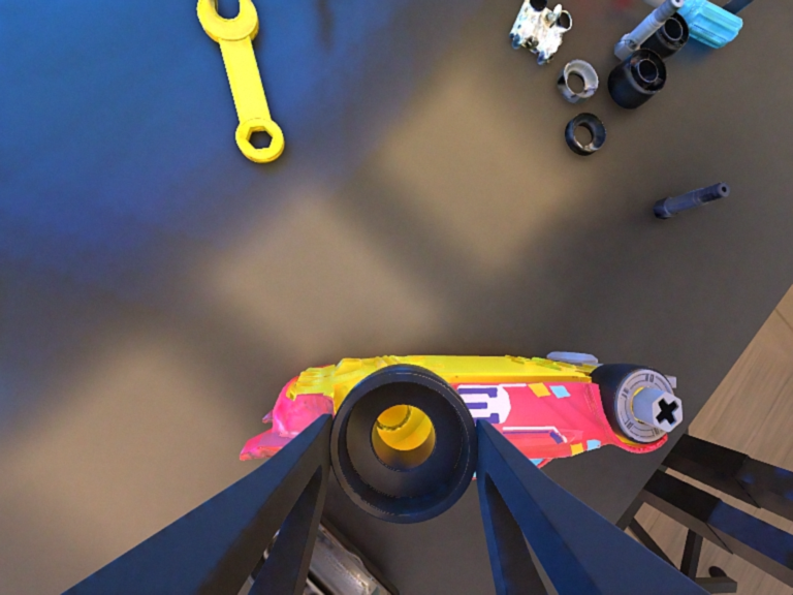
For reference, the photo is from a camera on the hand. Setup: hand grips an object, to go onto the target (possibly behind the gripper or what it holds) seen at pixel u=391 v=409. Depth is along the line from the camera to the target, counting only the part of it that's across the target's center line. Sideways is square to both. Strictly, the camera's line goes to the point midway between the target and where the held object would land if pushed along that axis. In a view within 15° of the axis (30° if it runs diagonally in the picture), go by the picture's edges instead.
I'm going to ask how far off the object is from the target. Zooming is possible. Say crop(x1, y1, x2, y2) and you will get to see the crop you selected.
crop(320, 340, 500, 520)
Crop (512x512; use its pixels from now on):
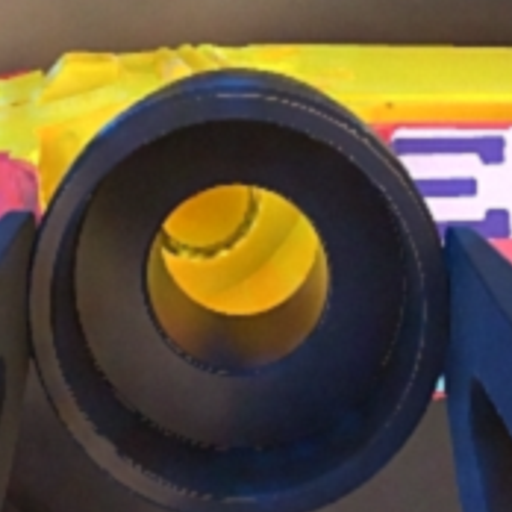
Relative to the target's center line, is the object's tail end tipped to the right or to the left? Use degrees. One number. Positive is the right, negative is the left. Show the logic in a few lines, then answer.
Leading end at (238, 232)
20 mm back along its center line: (237, 294)
If it were straight, that would be at (276, 291)
The difference has a component of 35.4 px to the left
At about 9.14 px/mm, that's 35.4 / 9.14 = 3.9 mm
Its tail end leans asin(3.9 / 20) = 11° that way, so its leading end points to the right
So: -11
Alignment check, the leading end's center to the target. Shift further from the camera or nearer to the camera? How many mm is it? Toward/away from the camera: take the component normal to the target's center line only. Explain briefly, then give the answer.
Leading end at (238, 232), target at (203, 199)
Gap along the axis ≈ 26.2 mm
Pushed straight on, it lands at (204, 179)
Its miss has a component of 16.1 px nearer to the camera
Scale that way ≈ 6.0 px/mm
Offset = 16.1 / 6.0 = 2.7 mm
So: further, 2.7 mm
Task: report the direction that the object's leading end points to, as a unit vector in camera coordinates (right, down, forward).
[0.03, 0.06, 1.00]
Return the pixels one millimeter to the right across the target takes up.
6.2
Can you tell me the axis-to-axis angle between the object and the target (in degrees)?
13 degrees
